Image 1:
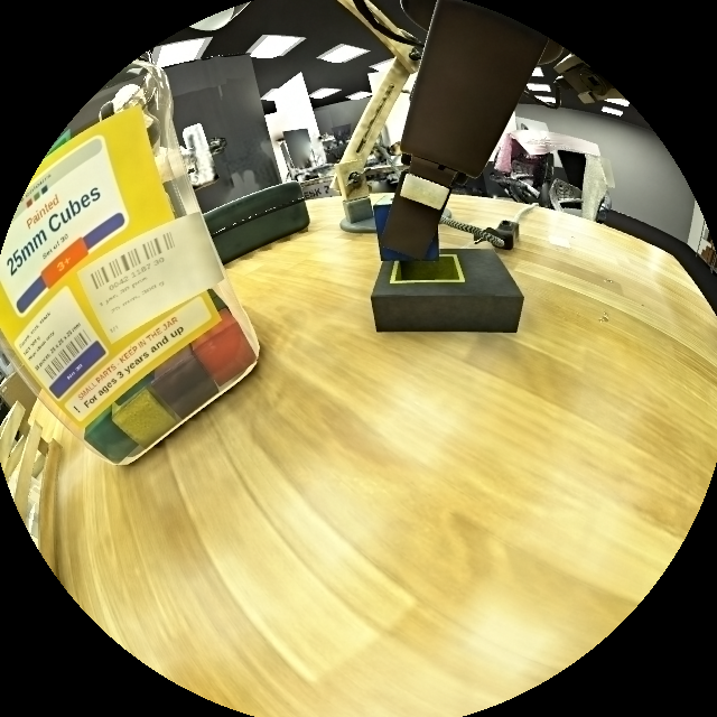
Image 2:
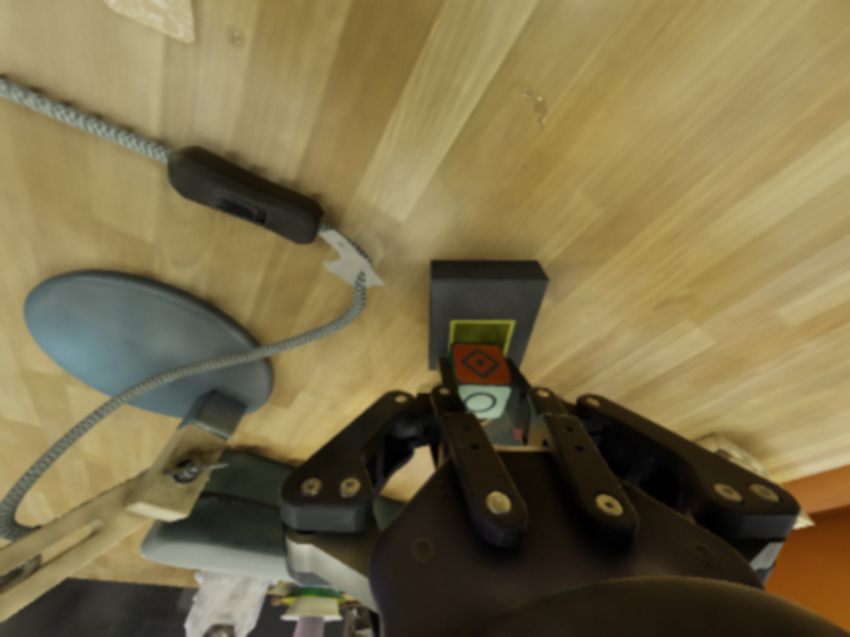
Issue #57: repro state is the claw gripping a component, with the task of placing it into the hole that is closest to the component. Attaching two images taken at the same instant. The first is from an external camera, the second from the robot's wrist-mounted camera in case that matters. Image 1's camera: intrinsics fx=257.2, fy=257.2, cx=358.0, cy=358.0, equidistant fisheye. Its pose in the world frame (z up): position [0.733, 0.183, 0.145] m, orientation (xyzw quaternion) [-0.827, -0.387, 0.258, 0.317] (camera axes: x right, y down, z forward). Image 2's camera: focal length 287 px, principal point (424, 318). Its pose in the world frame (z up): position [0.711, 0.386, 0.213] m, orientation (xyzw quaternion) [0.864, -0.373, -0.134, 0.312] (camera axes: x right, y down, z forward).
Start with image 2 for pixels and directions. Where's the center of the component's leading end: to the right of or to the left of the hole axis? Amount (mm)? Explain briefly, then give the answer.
Leading end at (471, 361), hole at (479, 343)
Gap along the axis ≈ 8.0 mm
Pushed straight in, it lands at (469, 351)
Its miss has a component of 10.6 px to the left
Scale that way ≈ 1.65 px/mm
Offset = 10.6 / 1.65 = 6.4 mm
Answer: Left, 6.4 mm

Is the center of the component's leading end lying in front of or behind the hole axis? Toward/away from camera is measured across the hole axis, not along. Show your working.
Image 2: leading end at (471, 361), hole at (479, 343)
Image 1: leading end at (412, 250), hole at (426, 267)
Let g be the gap along the axis, d the offset away from image 2's camera, and s the offset to the right in image 2
s ≈ -6.4 mm
In image 2 it looks 9.7 mm out along the axis: 0.71 g + 0.7 d + 0.02 s = 9.7
In image 1 it looks 9.3 mm out along the axis: 0.92 g - 0.1 d - 0.39 s = 9.3
Solving: g = 8.0 mm, d = 5.9 mm
Answer: Behind

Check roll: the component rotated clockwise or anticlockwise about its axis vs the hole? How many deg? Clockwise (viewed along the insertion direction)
Clockwise, 4°

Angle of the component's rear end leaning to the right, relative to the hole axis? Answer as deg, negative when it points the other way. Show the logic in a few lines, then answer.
Leading end at (471, 361)
20 mm back along its center line: (476, 388)
If it were straight, that would be at (476, 389)
The difference has a component of 0.8 px to the right
At about 1.85 px/mm, that's 0.8 / 1.85 = 0.4 mm
Its rear end leans asin(0.4 / 20) = 1° that way, so its leading end points to the left
Answer: 1
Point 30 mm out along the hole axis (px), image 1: (422, 212)
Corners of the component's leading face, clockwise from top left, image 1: (390, 242), (439, 242), (439, 261), (380, 261)
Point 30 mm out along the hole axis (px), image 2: (487, 383)
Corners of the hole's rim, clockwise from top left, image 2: (454, 323), (510, 323), (500, 361), (450, 361)
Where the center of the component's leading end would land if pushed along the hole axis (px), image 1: (413, 264)
